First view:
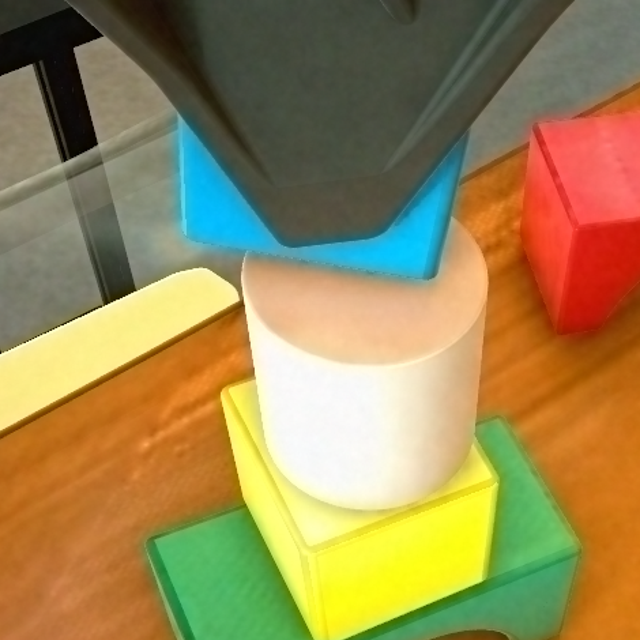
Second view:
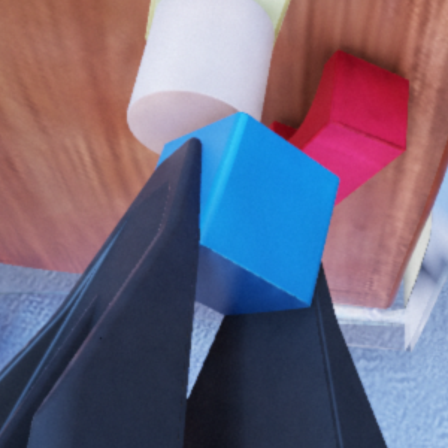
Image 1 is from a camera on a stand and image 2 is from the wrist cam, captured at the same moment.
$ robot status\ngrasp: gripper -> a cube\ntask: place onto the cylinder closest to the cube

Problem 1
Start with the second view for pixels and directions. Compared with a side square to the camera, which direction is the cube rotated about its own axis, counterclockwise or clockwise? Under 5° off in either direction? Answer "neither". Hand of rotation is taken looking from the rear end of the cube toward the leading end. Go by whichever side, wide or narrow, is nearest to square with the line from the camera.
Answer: Clockwise
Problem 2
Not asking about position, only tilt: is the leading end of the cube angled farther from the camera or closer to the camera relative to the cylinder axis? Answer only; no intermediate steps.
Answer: Closer
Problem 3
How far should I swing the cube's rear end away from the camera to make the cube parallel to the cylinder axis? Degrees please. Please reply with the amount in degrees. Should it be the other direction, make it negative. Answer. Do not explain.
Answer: -4
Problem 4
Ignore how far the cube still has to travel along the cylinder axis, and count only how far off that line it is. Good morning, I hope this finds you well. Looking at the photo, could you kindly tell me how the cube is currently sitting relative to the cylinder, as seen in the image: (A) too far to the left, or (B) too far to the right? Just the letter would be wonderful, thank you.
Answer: B
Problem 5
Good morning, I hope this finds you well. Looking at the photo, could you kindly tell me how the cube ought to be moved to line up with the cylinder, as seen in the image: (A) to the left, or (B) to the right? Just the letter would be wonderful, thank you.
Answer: A
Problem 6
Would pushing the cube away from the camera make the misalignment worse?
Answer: Yes
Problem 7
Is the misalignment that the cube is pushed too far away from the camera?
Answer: Yes
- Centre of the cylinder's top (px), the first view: (366, 271)
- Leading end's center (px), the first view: (324, 170)
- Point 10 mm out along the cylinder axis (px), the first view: (364, 208)
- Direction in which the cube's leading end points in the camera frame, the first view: [-0.23, 0.47, 0.85]
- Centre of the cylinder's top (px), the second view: (191, 131)
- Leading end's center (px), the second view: (250, 161)
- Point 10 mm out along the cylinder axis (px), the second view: (182, 170)
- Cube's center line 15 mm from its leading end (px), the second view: (232, 222)
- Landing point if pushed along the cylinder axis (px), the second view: (253, 148)
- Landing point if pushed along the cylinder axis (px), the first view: (325, 191)
